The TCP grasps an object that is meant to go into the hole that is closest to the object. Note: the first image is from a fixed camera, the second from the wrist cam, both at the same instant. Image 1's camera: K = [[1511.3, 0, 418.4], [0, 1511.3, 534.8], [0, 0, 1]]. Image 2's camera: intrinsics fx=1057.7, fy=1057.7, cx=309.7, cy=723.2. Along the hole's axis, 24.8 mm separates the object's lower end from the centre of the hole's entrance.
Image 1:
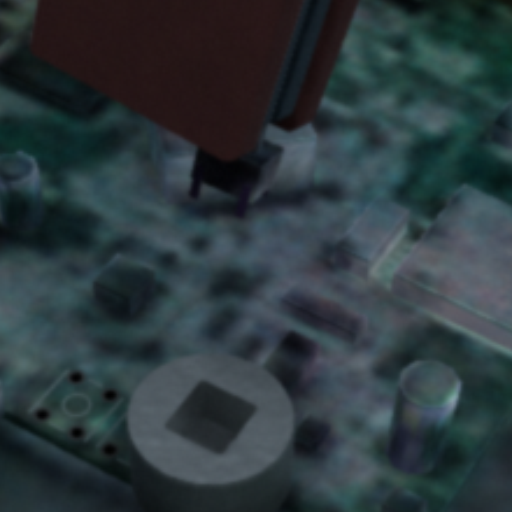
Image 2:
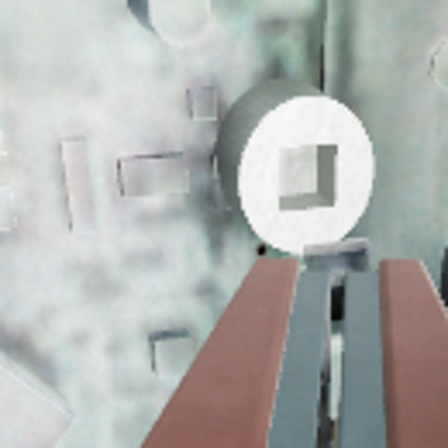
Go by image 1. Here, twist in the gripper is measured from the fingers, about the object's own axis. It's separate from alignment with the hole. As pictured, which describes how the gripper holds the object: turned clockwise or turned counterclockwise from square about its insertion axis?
It's held turned counterclockwise from square.

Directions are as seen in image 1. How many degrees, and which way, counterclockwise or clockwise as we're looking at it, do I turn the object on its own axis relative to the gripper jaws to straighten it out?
8 degrees clockwise

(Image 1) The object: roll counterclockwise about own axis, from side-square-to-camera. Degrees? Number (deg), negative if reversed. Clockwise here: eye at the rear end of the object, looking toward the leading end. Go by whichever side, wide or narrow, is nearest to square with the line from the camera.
-15

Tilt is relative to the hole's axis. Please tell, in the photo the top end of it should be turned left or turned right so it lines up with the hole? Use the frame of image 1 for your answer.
left

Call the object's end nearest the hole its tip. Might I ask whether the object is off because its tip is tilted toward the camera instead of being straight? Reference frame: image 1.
Yes

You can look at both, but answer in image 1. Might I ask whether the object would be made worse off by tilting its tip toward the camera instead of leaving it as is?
Yes

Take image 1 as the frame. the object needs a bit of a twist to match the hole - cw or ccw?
cw

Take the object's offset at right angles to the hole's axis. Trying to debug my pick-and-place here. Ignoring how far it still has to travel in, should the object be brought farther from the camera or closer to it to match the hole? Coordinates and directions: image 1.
Closer
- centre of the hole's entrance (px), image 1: [211, 416]
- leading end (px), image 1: [228, 195]
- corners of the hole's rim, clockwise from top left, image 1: [201, 378], [259, 407], [220, 456], [162, 426]
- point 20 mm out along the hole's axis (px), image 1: [209, 282]
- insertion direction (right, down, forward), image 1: [-0.11, 0.55, 0.83]
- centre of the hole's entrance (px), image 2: [307, 178]
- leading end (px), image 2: [339, 268]
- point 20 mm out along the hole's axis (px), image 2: [377, 228]
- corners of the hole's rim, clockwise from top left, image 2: [277, 148], [337, 142], [336, 206], [278, 212]
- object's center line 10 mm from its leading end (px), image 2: [337, 301]
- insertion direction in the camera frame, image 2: [-0.36, -0.62, 0.69]
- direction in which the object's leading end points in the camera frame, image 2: [0.04, -0.64, 0.77]
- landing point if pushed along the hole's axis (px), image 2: [258, 199]
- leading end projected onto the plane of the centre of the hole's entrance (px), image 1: [228, 370]
